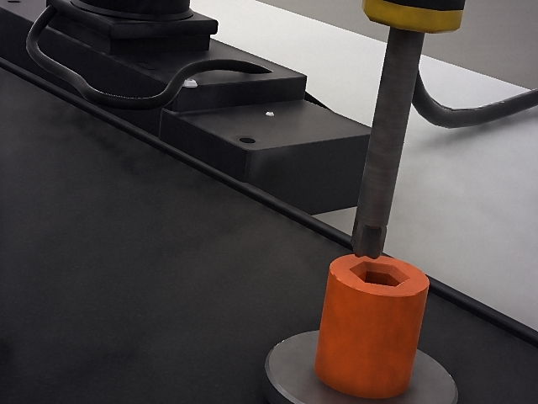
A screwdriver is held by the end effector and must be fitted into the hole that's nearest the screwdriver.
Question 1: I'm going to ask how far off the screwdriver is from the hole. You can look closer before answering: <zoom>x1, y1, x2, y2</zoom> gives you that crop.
<zoom>290, 180, 440, 330</zoom>
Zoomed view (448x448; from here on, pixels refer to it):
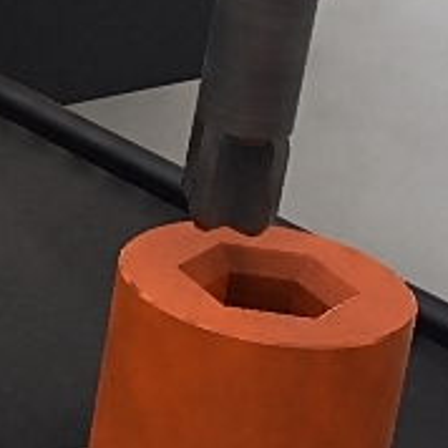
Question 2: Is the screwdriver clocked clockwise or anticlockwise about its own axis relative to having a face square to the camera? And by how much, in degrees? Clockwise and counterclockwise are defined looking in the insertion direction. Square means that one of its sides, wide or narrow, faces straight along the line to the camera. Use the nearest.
anticlockwise, 11°
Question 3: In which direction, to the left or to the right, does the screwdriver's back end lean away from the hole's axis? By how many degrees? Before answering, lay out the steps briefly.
Leading end at (224, 222)
20 mm back along its center line: (263, 17)
If it were straight, that would be at (260, 17)
The difference has a component of 3.5 px to the right
At about 11.25 px/mm, that's 3.5 / 11.25 = 0.3 mm
Its back end leans asin(0.3 / 20) = 1° that way, so its leading end points to the left
=> right, 1°
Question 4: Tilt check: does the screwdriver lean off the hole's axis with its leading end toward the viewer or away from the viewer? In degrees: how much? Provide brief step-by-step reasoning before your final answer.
Leading end at (224, 222)
20 mm back along its center line: (263, 17)
If it were straight, that would be at (260, 17)
The difference has a component of 1.1 px away from the viewer
At about 3.51 px/mm, that's 1.1 / 3.51 = 0.3 mm
Its back end leans asin(0.3 / 20) = 1° that way, so its leading end points toward the viewer
=> toward, 1°
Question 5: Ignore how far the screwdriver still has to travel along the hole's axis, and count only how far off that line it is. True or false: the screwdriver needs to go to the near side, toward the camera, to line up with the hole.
False
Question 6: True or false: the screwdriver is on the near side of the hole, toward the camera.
True
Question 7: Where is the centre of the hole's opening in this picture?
(268, 279)
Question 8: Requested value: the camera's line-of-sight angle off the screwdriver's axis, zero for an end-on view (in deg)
69°
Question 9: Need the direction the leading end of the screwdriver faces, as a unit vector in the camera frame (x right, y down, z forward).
[-0.15, 0.93, 0.33]
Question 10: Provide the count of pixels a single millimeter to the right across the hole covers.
10.8
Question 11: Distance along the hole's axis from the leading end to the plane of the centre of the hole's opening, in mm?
6.5 mm
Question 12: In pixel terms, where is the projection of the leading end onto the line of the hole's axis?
(279, 215)
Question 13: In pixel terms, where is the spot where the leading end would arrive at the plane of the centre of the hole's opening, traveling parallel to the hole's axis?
(213, 287)
